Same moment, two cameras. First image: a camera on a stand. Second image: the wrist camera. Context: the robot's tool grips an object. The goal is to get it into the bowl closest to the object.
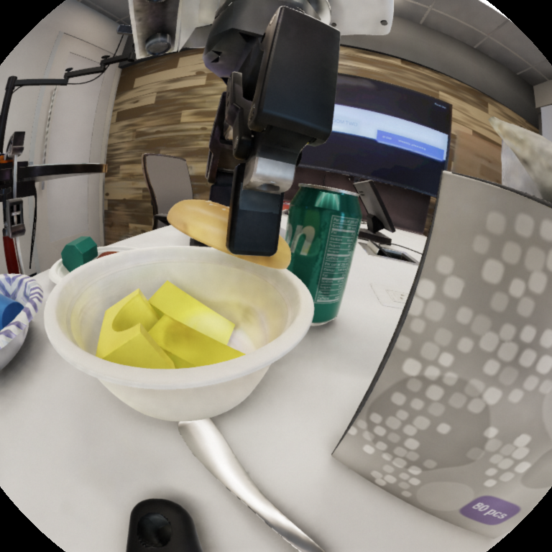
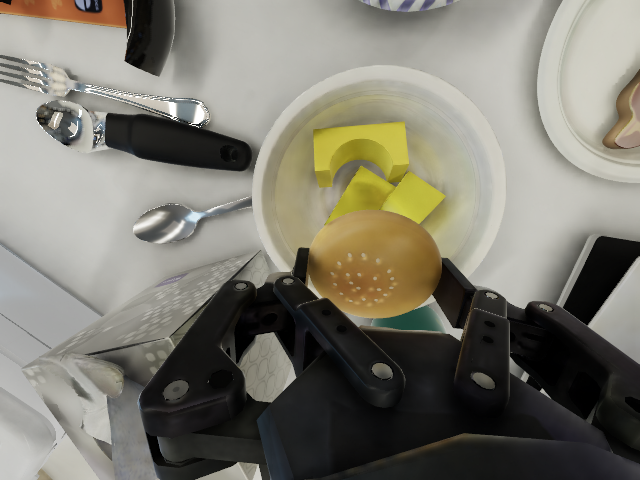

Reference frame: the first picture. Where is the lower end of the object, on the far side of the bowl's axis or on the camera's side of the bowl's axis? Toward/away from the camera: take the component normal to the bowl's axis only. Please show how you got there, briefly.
Leading end at (227,242), bowl at (176,281)
Gap along the axis ≈ 21.9 mm
Pushed straight in, it lands at (225,277)
Its miss has a component of 4.8 px away from the camera
Scale that way ≈ 0.66 px/mm
Offset = 4.8 / 0.66 = 7.3 mm
So: Far side
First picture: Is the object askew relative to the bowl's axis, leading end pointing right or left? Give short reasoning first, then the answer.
Leading end at (227,242)
10 mm back along its center line: (234,226)
If it were straight, that would be at (228,225)
The difference has a component of 5.7 px right
At about 1.73 px/mm, that's 5.7 / 1.73 = 3.3 mm
Its rear end leans asin(3.3 / 10) = 19° that way, so its leading end points left
So: Left
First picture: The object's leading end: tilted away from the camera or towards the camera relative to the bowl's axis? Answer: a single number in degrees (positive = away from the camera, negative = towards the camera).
-4
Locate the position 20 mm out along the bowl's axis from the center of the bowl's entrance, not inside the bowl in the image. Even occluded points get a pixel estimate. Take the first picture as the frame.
(176,247)
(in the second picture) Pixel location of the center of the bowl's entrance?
(370,206)
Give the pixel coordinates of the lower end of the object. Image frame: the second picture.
(371,264)
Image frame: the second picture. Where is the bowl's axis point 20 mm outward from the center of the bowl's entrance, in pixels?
(370,213)
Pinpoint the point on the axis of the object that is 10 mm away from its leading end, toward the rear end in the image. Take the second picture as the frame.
(371,276)
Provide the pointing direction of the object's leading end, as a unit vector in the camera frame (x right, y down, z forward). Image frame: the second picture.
[0.14, -0.61, 0.78]
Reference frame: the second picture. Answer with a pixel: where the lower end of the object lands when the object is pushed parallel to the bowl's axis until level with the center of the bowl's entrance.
(371,251)
